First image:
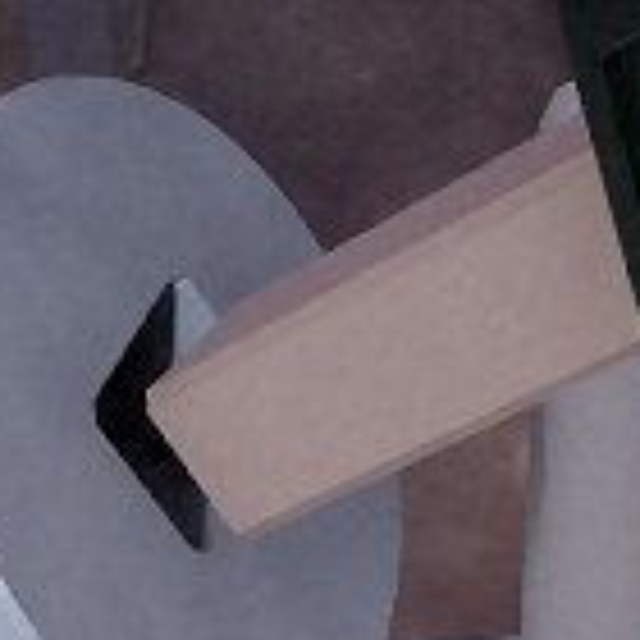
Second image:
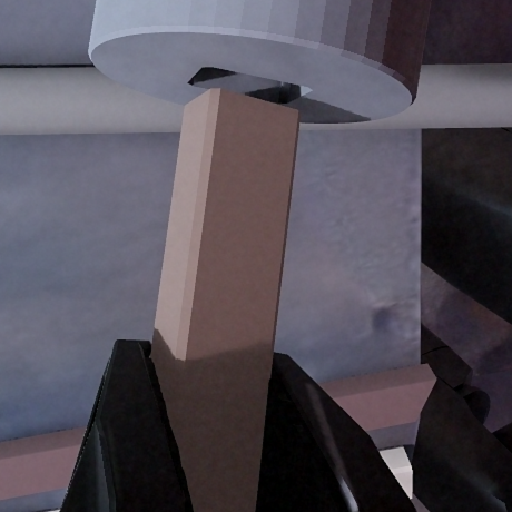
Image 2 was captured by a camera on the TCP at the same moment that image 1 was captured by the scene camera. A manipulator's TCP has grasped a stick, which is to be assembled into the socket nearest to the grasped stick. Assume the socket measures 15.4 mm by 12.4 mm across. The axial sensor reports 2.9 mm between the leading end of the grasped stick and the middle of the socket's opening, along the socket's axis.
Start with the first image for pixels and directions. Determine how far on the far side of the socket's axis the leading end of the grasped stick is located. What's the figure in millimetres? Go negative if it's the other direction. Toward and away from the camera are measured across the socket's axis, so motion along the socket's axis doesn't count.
1

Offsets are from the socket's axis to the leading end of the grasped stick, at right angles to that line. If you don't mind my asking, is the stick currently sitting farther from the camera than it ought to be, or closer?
farther

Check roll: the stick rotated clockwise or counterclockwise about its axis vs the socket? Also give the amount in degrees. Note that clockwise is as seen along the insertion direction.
clockwise, 11 deg

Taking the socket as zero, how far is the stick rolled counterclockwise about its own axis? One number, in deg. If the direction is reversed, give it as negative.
-11

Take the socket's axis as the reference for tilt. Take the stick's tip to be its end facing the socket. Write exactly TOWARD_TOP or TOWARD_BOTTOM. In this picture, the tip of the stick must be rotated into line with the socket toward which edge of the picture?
TOWARD_TOP

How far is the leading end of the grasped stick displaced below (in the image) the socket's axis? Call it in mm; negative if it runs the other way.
2

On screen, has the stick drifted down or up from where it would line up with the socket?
Down

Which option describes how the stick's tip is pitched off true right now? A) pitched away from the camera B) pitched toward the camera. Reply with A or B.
A
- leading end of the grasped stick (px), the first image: [243, 418]
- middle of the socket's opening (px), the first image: [190, 410]
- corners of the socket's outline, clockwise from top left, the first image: [178, 264], [284, 409], [203, 564], [85, 412]
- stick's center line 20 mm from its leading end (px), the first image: [487, 291]
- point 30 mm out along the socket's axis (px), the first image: [600, 262]
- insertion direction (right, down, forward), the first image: [-0.79, 0.28, 0.54]
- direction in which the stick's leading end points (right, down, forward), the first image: [-0.72, 0.37, 0.59]
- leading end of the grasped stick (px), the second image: [241, 109]
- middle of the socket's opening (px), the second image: [247, 86]
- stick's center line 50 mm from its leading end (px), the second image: [196, 470]
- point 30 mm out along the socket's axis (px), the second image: [213, 299]
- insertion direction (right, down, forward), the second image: [0.16, -0.99, 0.01]
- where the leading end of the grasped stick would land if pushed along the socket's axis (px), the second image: [245, 89]
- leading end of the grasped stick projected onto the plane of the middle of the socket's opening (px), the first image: [207, 431]
